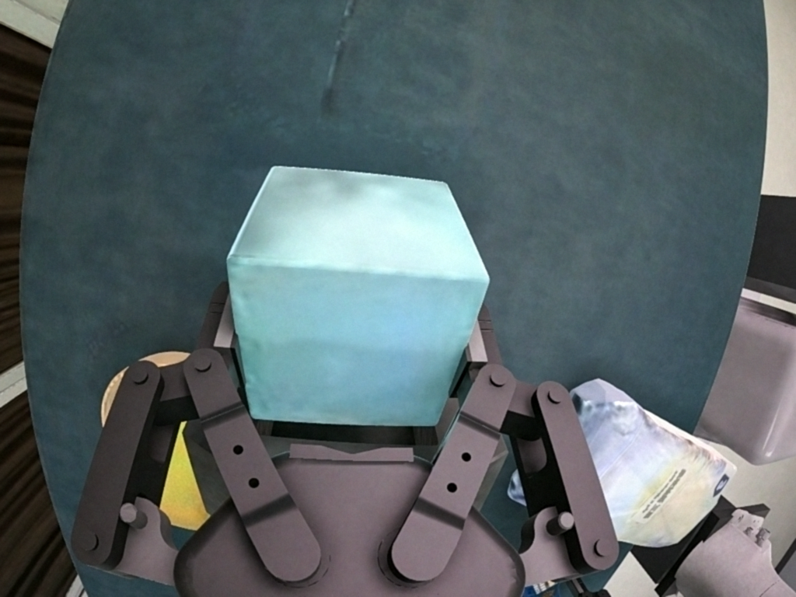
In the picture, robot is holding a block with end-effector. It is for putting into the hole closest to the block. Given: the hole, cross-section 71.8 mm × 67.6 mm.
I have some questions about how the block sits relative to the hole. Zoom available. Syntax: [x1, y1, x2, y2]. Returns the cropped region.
[160, 60, 600, 500]
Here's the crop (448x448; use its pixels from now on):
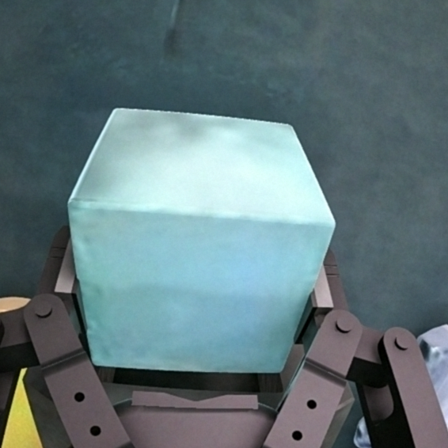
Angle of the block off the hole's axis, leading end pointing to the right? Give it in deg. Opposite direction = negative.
0
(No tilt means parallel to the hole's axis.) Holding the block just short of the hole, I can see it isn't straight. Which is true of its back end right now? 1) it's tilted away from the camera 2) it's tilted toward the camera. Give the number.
2
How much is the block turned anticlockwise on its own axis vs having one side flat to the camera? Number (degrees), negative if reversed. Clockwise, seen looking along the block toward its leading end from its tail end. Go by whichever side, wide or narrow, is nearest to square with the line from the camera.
3
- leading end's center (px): (188, 306)
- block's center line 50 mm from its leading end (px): (197, 207)
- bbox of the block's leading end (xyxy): [92, 249, 282, 374]
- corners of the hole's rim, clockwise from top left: (121, 283), (262, 295), (284, 392), (96, 381)
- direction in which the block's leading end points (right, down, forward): [-0.15, 0.78, 0.61]
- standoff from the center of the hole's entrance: 0.0138 m
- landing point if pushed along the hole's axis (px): (186, 331)
